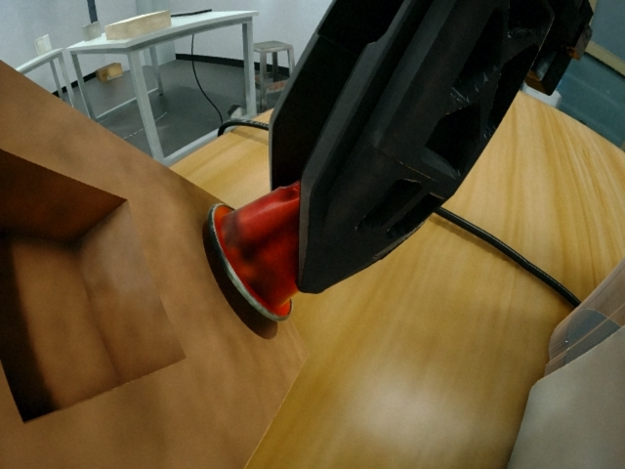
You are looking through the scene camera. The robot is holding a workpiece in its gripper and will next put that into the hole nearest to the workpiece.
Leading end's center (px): [250, 262]
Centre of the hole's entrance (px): [243, 276]
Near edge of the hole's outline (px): [220, 290]
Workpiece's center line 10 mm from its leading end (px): [280, 243]
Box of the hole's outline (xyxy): [202, 216, 277, 339]
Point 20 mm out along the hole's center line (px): [304, 243]
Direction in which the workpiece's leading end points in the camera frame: [-0.84, 0.53, 0.11]
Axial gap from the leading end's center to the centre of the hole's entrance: 4.6 mm
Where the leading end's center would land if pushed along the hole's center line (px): [236, 269]
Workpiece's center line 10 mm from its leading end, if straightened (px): [282, 245]
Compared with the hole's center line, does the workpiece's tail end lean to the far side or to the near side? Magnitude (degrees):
4° to the near side
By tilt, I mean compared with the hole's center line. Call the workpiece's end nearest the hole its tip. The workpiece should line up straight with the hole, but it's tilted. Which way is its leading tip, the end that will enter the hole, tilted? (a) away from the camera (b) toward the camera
a
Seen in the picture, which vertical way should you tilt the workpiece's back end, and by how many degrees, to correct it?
Down, 4°
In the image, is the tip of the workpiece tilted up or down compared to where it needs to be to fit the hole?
down
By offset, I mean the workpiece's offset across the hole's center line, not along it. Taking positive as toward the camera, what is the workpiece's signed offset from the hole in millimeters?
+2.1 mm
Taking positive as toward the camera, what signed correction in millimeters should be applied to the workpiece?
-2.1 mm
